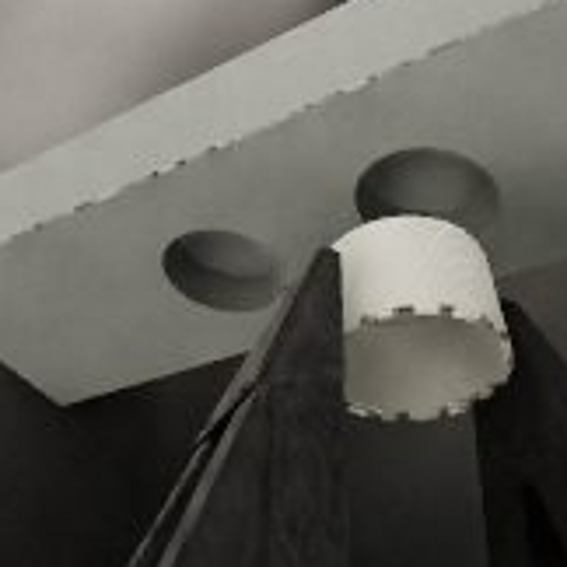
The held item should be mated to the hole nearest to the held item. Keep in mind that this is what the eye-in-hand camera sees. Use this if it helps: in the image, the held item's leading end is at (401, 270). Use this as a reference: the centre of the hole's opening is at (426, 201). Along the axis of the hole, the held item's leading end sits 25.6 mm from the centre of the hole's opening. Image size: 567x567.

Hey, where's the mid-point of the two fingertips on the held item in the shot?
(411, 279)
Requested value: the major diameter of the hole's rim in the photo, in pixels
145 px
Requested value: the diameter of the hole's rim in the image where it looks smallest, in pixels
101 px
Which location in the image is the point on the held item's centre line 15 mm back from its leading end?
(413, 349)
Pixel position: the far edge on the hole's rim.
(425, 249)
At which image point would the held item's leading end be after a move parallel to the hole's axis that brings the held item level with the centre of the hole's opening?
(404, 166)
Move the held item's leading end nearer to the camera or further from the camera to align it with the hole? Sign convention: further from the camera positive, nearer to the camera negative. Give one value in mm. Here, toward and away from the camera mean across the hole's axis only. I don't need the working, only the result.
10.1
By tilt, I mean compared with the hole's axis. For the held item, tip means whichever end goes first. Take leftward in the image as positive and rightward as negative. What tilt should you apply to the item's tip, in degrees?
-9°
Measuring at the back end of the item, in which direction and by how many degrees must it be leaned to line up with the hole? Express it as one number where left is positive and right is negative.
+9°
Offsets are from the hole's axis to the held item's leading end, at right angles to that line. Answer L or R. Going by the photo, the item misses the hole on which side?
L
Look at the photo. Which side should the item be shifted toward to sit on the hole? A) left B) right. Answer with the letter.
B
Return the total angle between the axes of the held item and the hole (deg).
9°
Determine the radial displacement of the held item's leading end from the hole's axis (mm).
11.1 mm
